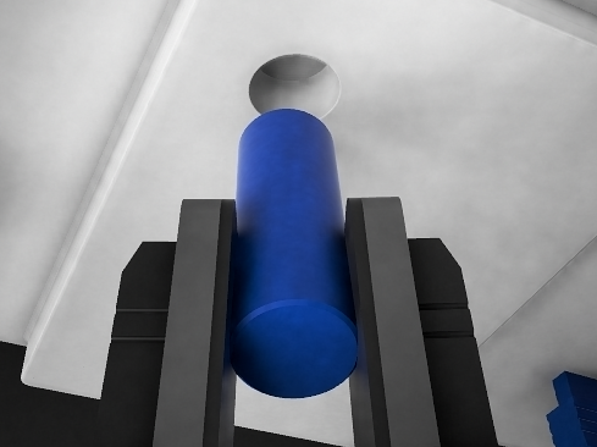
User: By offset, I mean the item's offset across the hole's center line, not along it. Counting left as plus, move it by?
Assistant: -2.0 mm
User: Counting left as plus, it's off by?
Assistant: 2.0 mm
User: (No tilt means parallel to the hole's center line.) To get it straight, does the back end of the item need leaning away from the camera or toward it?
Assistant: Away from the camera
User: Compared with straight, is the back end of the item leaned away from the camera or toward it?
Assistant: Toward the camera
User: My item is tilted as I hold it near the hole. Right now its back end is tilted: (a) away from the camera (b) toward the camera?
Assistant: b
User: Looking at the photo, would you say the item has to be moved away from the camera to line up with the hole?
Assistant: Yes
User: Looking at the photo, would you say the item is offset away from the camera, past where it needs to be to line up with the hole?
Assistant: No
